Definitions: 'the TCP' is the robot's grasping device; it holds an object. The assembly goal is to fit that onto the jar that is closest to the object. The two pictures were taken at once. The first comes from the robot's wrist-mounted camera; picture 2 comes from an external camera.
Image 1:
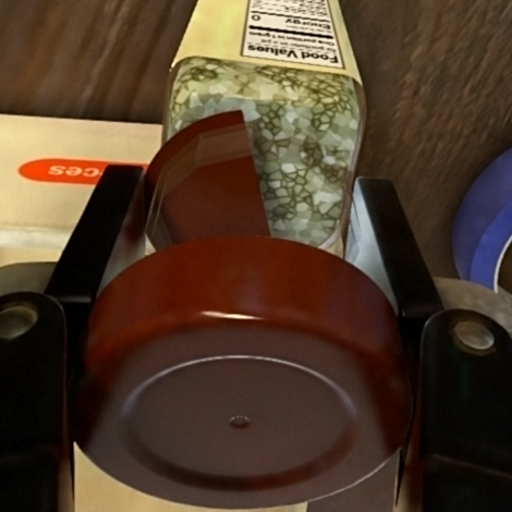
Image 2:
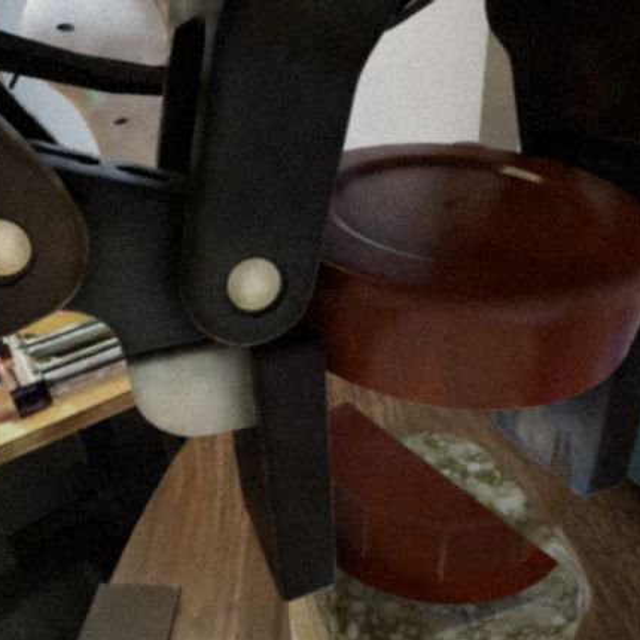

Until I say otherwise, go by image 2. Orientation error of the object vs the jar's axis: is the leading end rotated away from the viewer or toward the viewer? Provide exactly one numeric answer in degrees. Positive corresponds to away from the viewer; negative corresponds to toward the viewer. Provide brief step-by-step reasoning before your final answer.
Leading end at [437, 288]
10 mm back along its center line: [450, 216]
If it were straight, that would be at [443, 213]
The difference has a component of 2.4 px toward the viewer
At about 2.7 px/mm, that's 2.4 / 2.7 = 0.9 mm
Its back end leans asin(0.9 / 10) = 5° that way, so its leading end points away from the viewer
So: +5

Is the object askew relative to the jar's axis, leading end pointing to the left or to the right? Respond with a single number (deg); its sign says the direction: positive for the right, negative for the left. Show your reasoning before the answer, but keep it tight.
Leading end at [437, 288]
10 mm back along its center line: [450, 216]
If it were straight, that would be at [443, 213]
The difference has a component of 7.1 px to the right
At about 8.73 px/mm, that's 7.1 / 8.73 = 0.8 mm
Its back end leans asin(0.8 / 10) = 5° that way, so its leading end points to the left
So: -5

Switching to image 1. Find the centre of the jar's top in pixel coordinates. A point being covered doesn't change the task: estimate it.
[252, 242]

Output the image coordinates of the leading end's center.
[243, 344]

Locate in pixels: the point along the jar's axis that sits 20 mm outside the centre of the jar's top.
[247, 332]

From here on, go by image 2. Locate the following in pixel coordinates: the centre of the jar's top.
[429, 424]

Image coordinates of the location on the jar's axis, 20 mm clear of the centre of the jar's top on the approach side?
[439, 305]

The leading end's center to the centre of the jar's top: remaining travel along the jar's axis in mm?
22.4 mm

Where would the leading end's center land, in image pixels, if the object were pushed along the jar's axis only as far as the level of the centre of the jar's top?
[425, 424]

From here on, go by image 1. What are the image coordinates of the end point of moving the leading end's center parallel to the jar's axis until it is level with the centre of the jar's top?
[249, 241]
